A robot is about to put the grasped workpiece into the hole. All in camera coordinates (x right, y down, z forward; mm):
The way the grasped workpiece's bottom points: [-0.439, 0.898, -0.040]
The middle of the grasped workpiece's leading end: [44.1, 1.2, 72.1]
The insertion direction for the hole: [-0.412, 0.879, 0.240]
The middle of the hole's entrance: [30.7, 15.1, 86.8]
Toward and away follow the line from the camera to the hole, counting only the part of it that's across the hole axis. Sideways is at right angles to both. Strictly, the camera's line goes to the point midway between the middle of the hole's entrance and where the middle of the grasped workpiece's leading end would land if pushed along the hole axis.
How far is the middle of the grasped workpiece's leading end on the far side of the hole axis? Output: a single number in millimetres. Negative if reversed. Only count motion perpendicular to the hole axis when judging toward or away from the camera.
-6.3
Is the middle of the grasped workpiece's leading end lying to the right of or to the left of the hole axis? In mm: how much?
right, 9.8 mm
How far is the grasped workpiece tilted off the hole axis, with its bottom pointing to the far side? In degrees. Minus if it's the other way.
-15
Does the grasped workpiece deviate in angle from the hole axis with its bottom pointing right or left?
right
